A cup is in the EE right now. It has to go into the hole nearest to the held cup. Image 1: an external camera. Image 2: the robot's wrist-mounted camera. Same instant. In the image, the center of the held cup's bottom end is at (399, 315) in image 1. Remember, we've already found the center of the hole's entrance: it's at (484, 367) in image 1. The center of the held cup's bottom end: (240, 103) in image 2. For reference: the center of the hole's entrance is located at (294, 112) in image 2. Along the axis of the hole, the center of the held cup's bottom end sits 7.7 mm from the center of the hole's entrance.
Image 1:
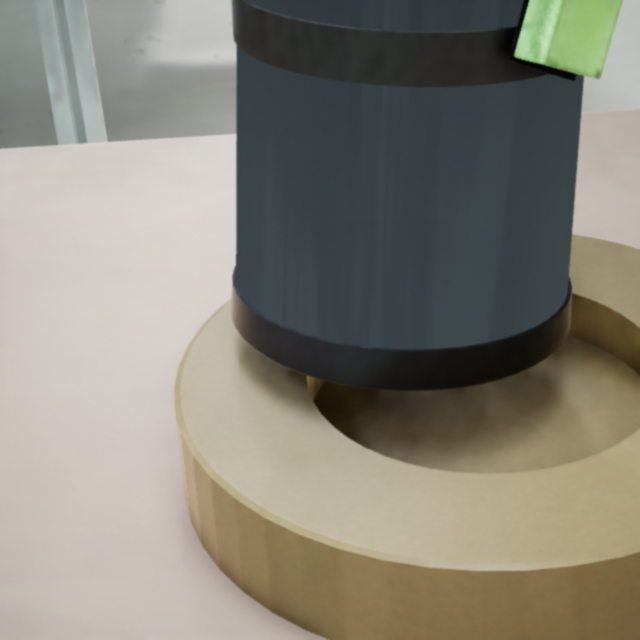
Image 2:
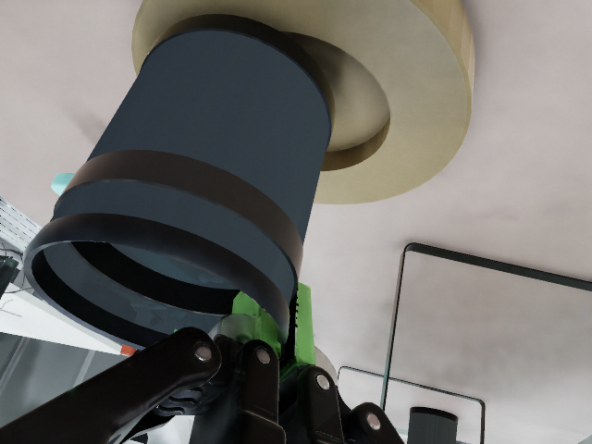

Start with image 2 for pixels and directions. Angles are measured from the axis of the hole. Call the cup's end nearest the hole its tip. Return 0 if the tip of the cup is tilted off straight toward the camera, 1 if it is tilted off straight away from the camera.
1

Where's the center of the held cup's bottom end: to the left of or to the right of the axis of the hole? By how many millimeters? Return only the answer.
left, 22.9 mm

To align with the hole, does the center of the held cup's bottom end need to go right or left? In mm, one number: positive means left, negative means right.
-22.9

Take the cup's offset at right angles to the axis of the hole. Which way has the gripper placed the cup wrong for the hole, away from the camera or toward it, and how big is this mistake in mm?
Toward the camera, 2.1 mm.

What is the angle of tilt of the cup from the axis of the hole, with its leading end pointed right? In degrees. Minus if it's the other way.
0

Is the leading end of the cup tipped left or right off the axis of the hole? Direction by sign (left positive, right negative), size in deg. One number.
0
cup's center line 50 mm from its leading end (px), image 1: (407, 114)
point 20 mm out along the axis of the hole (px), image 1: (484, 293)
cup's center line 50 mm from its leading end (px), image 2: (204, 193)
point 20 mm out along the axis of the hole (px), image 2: (283, 148)
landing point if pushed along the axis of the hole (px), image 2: (245, 90)
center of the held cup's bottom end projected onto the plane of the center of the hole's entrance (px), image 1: (400, 342)

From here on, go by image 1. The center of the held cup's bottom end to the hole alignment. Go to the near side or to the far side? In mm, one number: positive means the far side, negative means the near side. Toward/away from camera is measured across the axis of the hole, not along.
-11.6

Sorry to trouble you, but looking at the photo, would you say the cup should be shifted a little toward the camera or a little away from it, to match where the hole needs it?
toward

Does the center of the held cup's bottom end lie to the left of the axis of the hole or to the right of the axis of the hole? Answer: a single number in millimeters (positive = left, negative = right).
+19.8

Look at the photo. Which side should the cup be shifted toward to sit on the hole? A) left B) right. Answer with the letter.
B
